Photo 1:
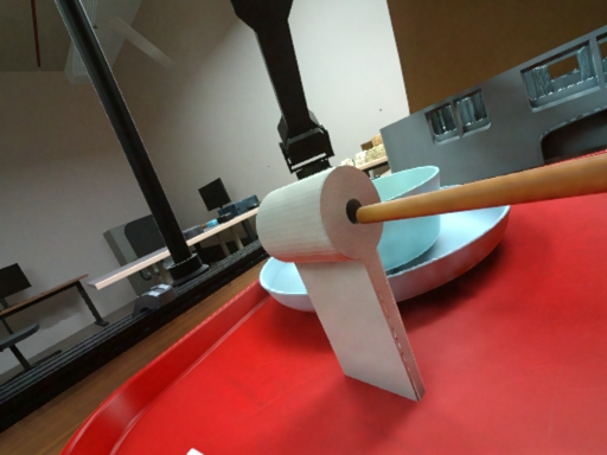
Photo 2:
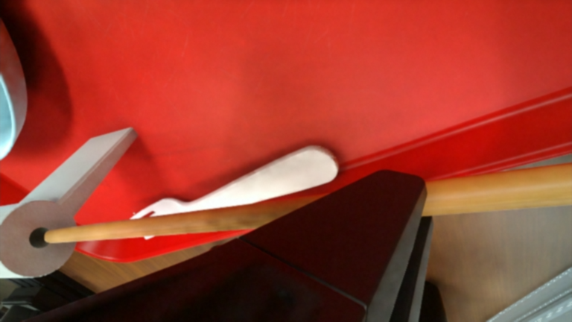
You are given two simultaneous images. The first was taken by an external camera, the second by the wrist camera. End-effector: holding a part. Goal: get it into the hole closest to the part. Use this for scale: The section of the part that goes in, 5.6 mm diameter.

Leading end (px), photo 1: [360, 216]
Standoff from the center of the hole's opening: 2.4 mm
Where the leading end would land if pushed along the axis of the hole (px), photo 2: [46, 236]
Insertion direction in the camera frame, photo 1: [-0.63, 0.12, 0.77]
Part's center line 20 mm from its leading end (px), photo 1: [425, 204]
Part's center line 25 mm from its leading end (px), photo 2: [92, 232]
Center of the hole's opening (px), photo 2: [40, 237]
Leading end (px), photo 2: [49, 236]
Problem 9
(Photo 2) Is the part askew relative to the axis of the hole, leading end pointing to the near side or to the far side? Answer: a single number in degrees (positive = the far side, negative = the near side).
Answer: -1
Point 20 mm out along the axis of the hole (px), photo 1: [416, 198]
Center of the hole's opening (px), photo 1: [355, 211]
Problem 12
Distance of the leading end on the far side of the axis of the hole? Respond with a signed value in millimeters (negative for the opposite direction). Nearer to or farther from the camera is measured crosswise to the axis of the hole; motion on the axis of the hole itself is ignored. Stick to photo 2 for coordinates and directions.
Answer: 2.0
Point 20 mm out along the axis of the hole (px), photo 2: [72, 234]
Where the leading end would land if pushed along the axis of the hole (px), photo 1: [354, 217]
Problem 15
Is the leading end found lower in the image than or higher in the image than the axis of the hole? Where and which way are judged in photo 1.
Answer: Lower
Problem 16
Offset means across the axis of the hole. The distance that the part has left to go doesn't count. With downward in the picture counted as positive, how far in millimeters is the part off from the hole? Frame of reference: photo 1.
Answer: +1.7 mm
